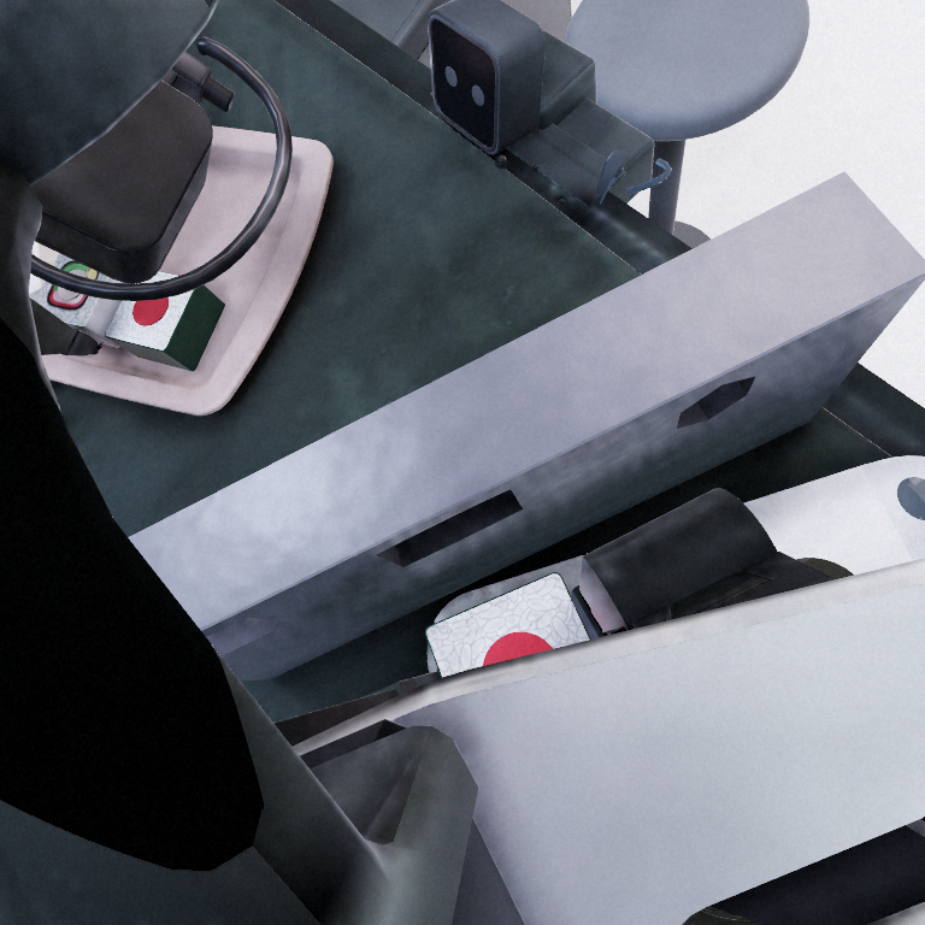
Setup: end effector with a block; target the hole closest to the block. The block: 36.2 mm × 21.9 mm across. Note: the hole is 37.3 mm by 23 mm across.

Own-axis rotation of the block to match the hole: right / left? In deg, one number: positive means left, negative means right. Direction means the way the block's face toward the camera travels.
7

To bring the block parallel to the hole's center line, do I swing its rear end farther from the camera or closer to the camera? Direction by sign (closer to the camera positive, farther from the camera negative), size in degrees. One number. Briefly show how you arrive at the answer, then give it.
If it were straight, the block would be seen about 82° from end-on
It's seen about 82° from end-on
Its rear end leans 82 - 82 = 0°
Answer: 0

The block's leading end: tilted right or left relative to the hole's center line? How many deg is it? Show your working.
Leading end at (494, 603)
10 mm back along its center line: (509, 640)
If it were straight, that would be at (510, 640)
The difference has a component of 0.6 px left
At about 3.95 px/mm, that's 0.6 / 3.95 = 0.2 mm
Its rear end leans asin(0.2 / 10) = 1° that way, so its leading end points right
Answer: Right, 1°

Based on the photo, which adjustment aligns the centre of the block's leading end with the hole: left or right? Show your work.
Leading end at (494, 603), hole at (453, 530)
Gap along the axis ≈ 20.5 mm
Pushed straight in, it lands at (463, 533)
Its miss has a component of 8.4 px right
Scale that way ≈ 3.75 px/mm
Offset = 8.4 / 3.75 = 2.2 mm
Answer: Left

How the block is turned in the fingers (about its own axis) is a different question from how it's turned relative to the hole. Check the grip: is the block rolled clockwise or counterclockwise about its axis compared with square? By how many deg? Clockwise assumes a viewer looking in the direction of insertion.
Clockwise, 9°

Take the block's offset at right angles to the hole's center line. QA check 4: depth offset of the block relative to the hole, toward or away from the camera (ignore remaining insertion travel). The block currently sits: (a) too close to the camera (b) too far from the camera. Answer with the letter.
b

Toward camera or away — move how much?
6.4 mm toward the camera.

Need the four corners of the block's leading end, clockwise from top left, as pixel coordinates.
(422, 628), (558, 569), (557, 582), (436, 634)

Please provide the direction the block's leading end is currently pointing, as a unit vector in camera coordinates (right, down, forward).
[-0.37, -0.86, 0.36]

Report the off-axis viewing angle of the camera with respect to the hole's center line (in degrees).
74°

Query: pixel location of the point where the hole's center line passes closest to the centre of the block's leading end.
(484, 603)
